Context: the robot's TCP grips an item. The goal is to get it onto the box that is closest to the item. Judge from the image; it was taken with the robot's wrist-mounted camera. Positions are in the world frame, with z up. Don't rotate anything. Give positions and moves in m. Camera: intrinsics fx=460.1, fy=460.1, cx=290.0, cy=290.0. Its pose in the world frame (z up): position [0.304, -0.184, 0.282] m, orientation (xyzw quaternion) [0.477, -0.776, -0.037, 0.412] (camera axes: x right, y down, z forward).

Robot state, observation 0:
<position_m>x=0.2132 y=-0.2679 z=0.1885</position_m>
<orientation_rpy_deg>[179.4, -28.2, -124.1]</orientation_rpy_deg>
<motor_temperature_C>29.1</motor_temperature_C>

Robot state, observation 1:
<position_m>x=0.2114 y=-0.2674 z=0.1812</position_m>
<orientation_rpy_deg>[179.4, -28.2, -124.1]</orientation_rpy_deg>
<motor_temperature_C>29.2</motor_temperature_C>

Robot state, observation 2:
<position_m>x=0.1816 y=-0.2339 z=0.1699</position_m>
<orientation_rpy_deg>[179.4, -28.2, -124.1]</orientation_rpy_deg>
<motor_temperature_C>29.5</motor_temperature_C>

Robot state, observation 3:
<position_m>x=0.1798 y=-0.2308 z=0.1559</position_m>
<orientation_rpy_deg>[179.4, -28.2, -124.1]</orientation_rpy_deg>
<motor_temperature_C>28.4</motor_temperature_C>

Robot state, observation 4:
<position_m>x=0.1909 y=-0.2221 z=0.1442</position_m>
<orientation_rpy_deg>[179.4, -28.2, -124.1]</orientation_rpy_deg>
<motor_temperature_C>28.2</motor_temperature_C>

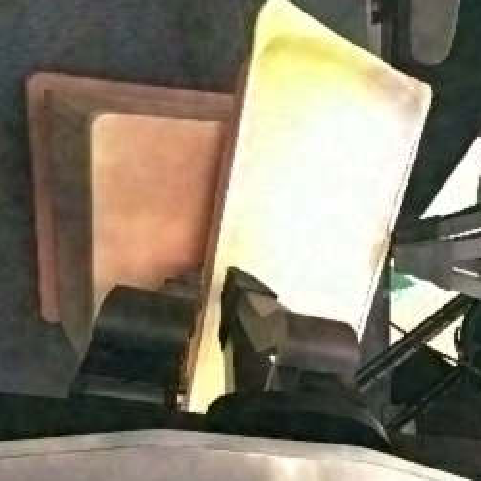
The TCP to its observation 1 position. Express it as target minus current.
x=0.0205 y=-0.0453 z=0.0370

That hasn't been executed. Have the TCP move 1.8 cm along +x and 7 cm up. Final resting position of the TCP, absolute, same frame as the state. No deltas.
x=0.2089 y=-0.2221 z=0.2142
